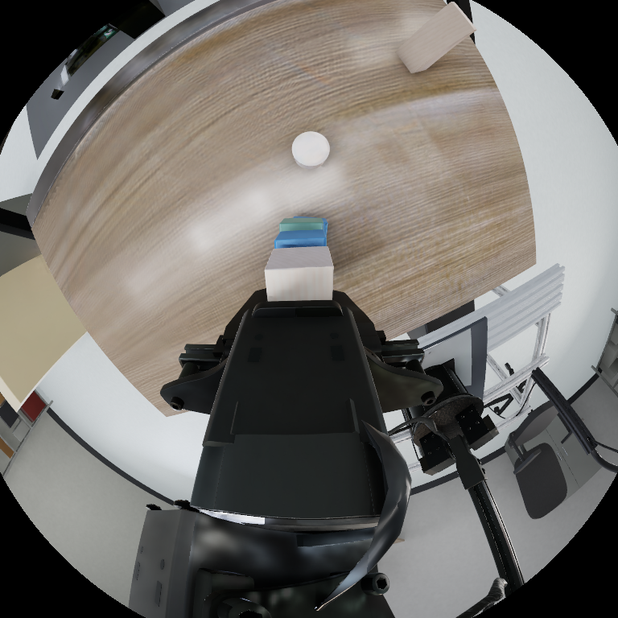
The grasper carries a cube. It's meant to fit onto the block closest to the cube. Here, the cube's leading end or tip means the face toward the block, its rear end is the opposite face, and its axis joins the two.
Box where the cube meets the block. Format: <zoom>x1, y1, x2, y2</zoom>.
<zoom>190, 190, 380, 380</zoom>
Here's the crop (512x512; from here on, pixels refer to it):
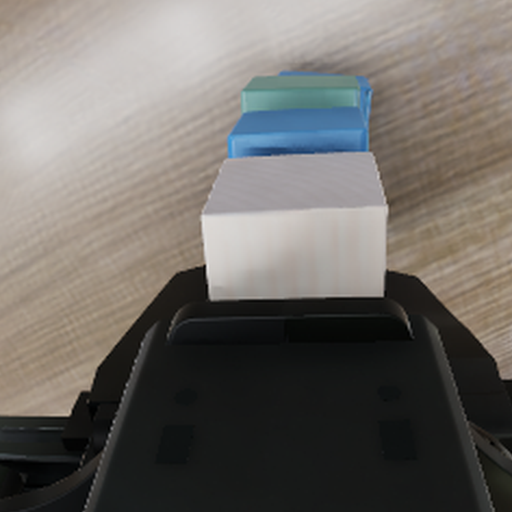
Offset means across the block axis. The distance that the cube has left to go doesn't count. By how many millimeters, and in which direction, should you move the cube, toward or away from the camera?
2.1 mm toward the camera
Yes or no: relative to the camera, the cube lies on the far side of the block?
Yes
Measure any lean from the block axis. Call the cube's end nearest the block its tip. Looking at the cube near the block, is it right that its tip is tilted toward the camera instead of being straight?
Yes
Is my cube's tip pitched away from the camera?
No.
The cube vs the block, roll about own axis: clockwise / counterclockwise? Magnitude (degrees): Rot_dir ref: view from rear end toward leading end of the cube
0.4° clockwise
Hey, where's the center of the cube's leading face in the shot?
(301, 286)
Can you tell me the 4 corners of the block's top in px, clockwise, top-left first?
(224, 133), (369, 128), (366, 384), (245, 387)
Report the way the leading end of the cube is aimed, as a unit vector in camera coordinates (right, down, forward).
[-0.01, -0.53, 0.85]
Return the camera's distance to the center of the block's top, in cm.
14.4 cm
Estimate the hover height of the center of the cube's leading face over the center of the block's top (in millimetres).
4.6
